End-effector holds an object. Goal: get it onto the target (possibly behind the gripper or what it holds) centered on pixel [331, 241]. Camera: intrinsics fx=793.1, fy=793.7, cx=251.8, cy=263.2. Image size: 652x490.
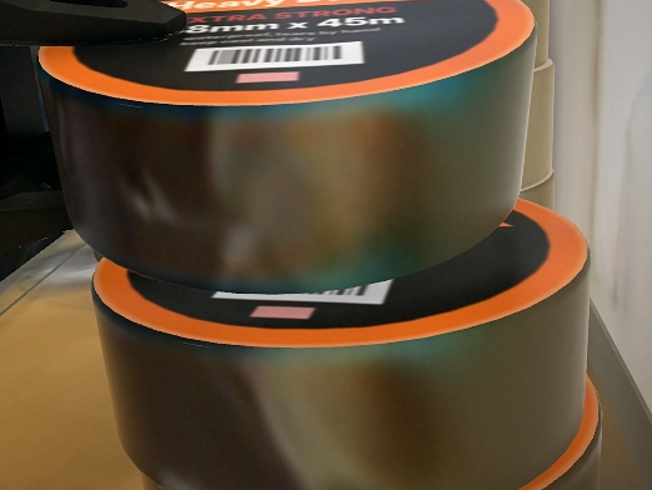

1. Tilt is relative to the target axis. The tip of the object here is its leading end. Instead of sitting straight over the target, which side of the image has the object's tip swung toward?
Left
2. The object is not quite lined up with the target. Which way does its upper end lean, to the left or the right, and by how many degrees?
To the right, 2°
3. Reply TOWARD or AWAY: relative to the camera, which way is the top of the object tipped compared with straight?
TOWARD
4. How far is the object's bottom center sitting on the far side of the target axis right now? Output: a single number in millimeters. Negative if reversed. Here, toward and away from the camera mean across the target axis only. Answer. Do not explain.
21
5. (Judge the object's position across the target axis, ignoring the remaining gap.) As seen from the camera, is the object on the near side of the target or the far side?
far
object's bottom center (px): [288, 174]
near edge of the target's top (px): [346, 346]
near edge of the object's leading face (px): [291, 297]
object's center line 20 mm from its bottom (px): [284, 110]
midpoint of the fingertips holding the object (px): [183, 115]
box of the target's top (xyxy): [92, 180, 588, 346]
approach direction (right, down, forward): [0.10, 0.94, 0.33]
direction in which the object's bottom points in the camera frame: [0.08, 0.86, 0.51]
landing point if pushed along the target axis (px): [292, 222]
